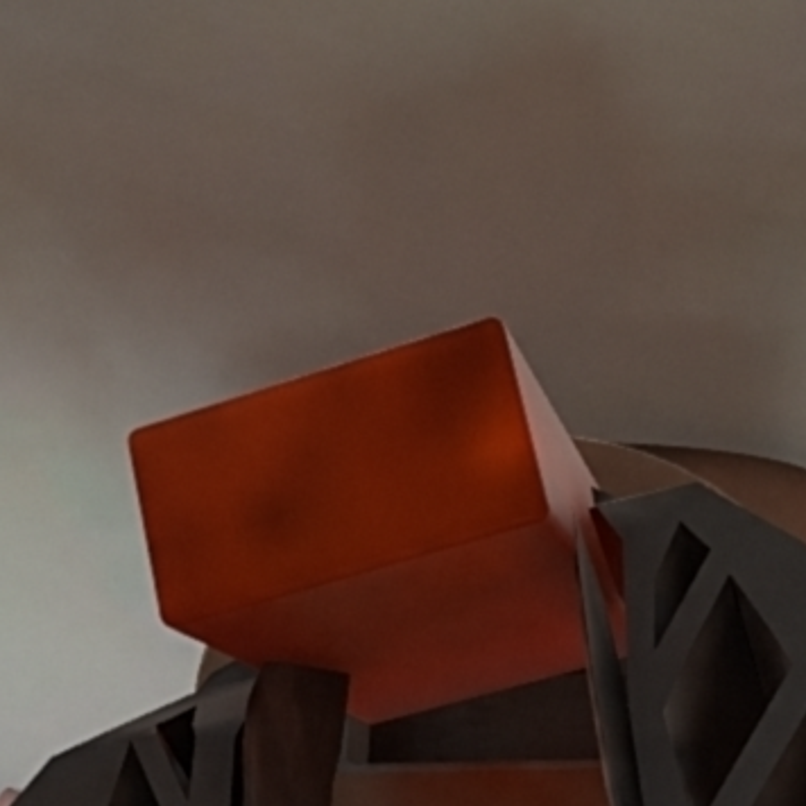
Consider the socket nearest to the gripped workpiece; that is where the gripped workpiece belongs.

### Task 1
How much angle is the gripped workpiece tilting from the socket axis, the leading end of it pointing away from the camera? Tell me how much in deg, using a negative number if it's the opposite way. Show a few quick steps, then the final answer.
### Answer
Leading end at (490, 617)
50 mm back along its center line: (366, 494)
If it were straight, that would be at (427, 280)
The difference has a component of 169.5 px toward the camera
At about 10.21 px/mm, that's 169.5 / 10.21 = 16.6 mm
Its rear end leans asin(16.6 / 50) = 19° that way, so its leading end points away from the camera
=> 19
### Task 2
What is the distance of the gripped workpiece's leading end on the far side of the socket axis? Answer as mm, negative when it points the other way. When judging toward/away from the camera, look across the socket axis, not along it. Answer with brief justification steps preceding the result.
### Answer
Leading end at (490, 617), socket at (502, 686)
Gap along the axis ≈ 3.7 mm
Pushed straight in, it lands at (494, 636)
Its miss has a component of 50.7 px away from the camera
Scale that way ≈ 8.63 px/mm
Offset = 50.7 / 8.63 = 5.9 mm
=> 5.9
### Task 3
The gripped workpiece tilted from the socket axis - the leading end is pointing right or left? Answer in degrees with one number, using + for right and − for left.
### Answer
8
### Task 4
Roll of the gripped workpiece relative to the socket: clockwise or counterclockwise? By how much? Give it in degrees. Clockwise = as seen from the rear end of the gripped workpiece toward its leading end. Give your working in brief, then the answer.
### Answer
Across its leading end, its midline runs from (354, 653) to (632, 580)
Matched to the socket, that would run from (351, 625) to (636, 610)
So it's rolled about 12° counterclockwise
=> counterclockwise, 12°
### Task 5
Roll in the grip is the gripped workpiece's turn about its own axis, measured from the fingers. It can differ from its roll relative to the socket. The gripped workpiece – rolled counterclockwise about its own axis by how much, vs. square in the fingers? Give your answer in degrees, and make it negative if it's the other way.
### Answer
3
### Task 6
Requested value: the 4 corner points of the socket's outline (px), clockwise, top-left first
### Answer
(357, 616), (657, 609), (660, 763), (345, 764)
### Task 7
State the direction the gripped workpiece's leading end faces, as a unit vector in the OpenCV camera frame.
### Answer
[0.33, 0.20, 0.92]
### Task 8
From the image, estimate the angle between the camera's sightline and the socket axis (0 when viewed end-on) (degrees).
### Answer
30°
